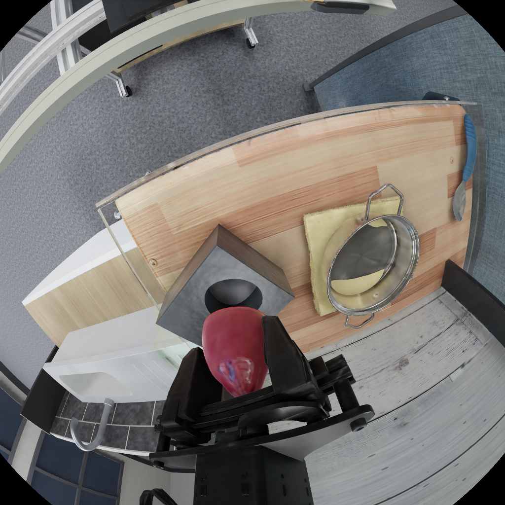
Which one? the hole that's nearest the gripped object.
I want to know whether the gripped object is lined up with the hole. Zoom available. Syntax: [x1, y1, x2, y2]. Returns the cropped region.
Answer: [130, 210, 330, 410]
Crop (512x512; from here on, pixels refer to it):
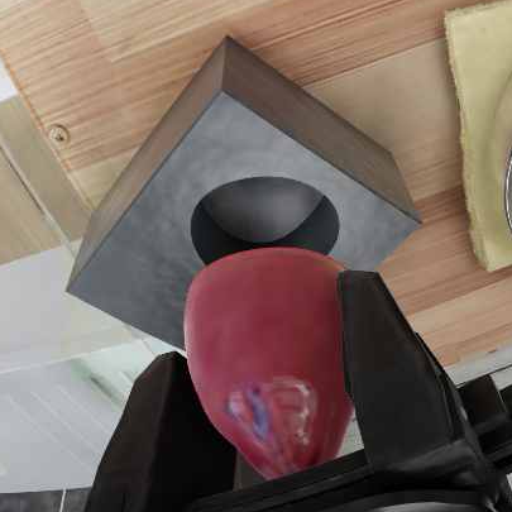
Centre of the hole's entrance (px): (264, 239)
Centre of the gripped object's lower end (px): (272, 312)
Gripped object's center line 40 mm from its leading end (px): (286, 459)
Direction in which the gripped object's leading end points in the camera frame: [-0.11, -0.45, 0.88]
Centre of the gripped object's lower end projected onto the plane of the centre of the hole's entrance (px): (266, 232)
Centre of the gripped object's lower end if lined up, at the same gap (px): (269, 319)
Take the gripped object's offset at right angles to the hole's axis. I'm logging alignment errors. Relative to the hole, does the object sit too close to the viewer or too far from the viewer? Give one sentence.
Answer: It sits too close to the viewer.
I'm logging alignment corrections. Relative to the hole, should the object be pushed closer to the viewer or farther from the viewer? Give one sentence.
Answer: It should be pushed farther from the viewer.
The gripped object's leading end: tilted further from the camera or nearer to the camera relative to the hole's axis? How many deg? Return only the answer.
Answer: Nearer, 1.3 degrees
